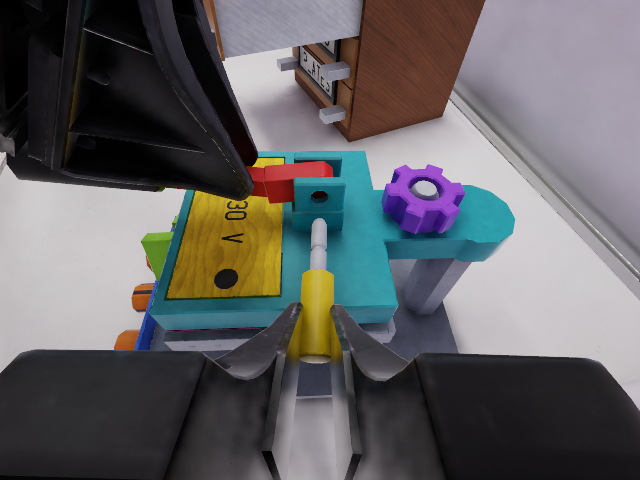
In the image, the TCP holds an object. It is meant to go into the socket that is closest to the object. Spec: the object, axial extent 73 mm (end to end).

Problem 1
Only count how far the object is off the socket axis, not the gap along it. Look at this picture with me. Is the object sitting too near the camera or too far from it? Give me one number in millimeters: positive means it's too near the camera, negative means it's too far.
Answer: -4.6 mm

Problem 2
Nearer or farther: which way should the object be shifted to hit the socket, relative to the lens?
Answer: Nearer

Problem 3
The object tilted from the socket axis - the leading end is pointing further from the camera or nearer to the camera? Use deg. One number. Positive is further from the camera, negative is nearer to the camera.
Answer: -3

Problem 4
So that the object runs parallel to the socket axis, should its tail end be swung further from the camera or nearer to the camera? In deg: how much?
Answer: nearer, 3 degrees

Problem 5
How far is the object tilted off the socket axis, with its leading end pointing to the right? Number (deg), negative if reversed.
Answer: 3

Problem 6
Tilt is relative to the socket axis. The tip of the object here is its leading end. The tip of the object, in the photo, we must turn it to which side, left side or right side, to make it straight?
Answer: left

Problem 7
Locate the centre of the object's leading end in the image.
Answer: (319, 220)

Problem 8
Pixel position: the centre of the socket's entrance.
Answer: (319, 198)

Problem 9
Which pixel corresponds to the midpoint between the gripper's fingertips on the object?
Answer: (316, 300)

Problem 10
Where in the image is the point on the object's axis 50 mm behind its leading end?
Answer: (317, 307)

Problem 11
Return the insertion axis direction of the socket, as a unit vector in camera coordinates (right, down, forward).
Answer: [-0.03, -0.80, 0.60]

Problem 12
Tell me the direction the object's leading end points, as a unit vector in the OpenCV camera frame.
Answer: [0.02, -0.83, 0.56]

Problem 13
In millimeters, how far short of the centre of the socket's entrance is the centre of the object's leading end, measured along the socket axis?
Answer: 12.0 mm

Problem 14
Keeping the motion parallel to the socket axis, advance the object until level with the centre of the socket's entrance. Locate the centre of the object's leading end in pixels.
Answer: (318, 204)
